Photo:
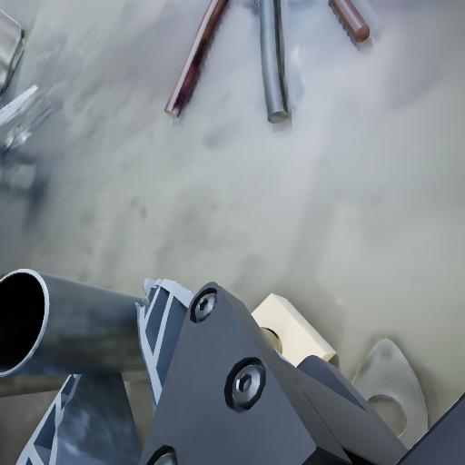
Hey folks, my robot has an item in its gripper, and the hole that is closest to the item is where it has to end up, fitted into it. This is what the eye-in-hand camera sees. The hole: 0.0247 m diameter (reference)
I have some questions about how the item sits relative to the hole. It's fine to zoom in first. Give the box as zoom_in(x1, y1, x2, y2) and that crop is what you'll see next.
zoom_in(210, 290, 310, 390)
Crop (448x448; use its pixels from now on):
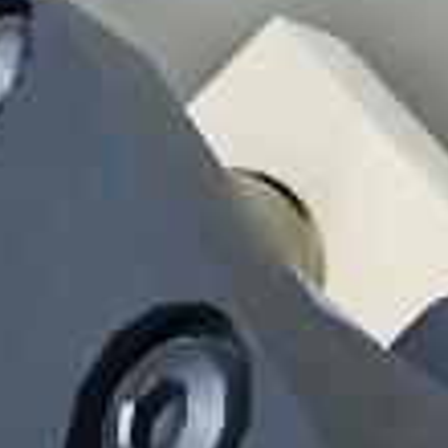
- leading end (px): (231, 261)
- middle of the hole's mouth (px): (236, 263)
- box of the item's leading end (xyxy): [153, 174, 312, 351]
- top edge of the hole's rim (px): (232, 167)
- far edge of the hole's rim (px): (150, 265)
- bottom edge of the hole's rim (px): (240, 363)
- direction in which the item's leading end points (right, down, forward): [0.40, 0.32, 0.86]
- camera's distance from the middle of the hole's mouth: 22.3 cm
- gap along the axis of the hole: 3 mm
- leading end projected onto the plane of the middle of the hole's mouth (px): (238, 261)
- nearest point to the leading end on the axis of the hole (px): (229, 264)
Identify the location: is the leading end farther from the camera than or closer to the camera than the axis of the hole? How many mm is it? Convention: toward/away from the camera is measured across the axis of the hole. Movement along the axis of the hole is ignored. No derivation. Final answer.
0 mm
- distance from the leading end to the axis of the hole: 0 mm
